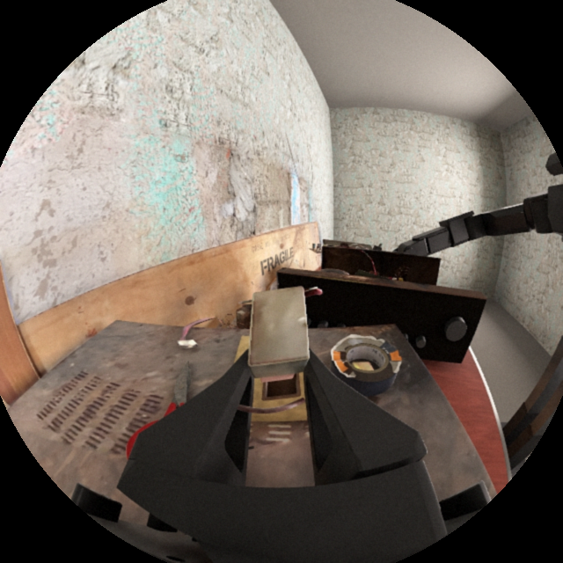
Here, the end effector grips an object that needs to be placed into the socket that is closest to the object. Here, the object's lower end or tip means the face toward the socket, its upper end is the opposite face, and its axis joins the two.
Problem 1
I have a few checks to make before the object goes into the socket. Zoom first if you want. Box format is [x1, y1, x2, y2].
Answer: [170, 270, 350, 450]
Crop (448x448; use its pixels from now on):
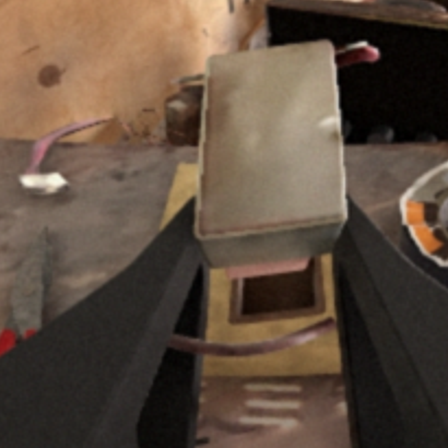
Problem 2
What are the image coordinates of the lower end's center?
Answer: [266, 212]
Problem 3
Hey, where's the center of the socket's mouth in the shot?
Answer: [277, 266]
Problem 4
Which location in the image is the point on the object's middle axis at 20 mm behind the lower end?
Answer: [264, 187]
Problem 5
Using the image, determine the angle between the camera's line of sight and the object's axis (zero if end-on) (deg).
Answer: 18
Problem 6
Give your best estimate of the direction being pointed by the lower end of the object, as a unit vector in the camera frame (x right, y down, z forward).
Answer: [0.00, 0.62, 0.79]
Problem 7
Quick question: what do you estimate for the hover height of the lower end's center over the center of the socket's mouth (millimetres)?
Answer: 25
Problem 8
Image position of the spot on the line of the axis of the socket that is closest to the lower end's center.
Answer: [275, 205]
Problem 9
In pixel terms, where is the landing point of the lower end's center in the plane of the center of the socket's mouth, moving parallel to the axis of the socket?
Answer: [269, 274]
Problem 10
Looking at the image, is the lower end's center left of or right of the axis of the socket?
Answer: Left
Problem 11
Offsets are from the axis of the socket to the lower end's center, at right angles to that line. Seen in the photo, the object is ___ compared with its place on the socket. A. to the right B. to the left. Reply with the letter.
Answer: B
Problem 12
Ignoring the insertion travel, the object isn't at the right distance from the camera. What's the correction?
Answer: Move it farther from the camera.
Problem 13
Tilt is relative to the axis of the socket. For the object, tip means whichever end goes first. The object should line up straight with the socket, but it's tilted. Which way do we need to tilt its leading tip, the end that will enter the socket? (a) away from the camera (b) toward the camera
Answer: b
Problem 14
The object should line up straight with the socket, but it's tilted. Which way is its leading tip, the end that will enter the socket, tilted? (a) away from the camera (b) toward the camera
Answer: a
